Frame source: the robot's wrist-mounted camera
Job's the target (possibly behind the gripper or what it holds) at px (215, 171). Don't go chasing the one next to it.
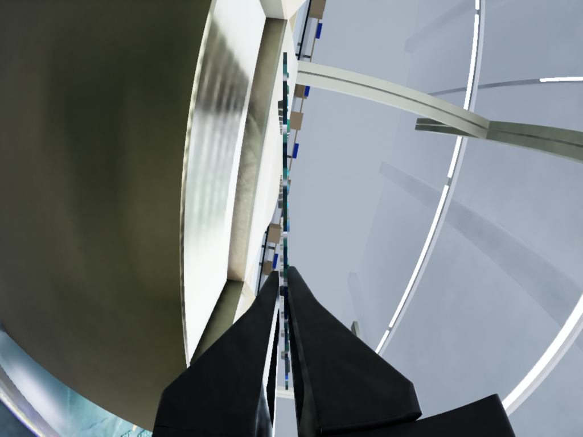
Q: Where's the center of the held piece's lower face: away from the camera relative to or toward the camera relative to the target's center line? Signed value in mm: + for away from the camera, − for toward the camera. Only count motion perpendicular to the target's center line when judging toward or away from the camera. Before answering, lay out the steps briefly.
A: Leading end at [279, 214], target at [215, 171]
Gap along the axis ≈ 45.4 mm
Pushed straight on, it lands at [205, 200]
Its miss has a component of 4.8 px toward the camera
Scale that way ≈ 0.47 px/mm
Offset = 4.8 / 0.47 = 10.2 mm
So: -10.2
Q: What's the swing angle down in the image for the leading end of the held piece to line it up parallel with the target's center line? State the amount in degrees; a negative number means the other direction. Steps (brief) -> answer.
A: Leading end at [279, 214]
10 mm back along its center line: [297, 214]
If it were straight, that would be at [296, 217]
The difference has a component of 3.3 px up in the image
At about 1.72 px/mm, that's 3.3 / 1.72 = 1.9 mm
Its back end leans asin(1.9 / 10) = 11° that way, so its leading end points down in the image
So: -11
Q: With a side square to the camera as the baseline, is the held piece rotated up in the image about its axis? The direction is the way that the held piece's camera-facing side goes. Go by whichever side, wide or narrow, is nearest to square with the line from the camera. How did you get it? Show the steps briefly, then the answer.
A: Across its leading end, its midline runs from [279, 121] to [281, 295]
Square to the camera, that would run from [279, 126] to [280, 302]
So it's rolled about 13° down in the image
So: no
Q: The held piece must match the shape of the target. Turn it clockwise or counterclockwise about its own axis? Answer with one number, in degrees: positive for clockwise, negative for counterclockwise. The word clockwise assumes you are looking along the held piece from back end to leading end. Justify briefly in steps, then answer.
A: Across its leading end, its midline runs from [279, 121] to [281, 295]
Matched to the target, that would run from [279, 121] to [281, 290]
So it's rolled about 7° clockwise
So: -7
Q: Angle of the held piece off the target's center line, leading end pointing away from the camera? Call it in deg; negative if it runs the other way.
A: -1
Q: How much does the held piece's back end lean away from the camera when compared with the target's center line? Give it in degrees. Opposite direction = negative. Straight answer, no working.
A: +1
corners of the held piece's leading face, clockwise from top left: [277, 100], [280, 131], [281, 259], [281, 359]
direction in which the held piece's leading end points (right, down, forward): [-1.00, 0.01, -0.03]
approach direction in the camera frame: [-0.98, -0.18, -0.02]
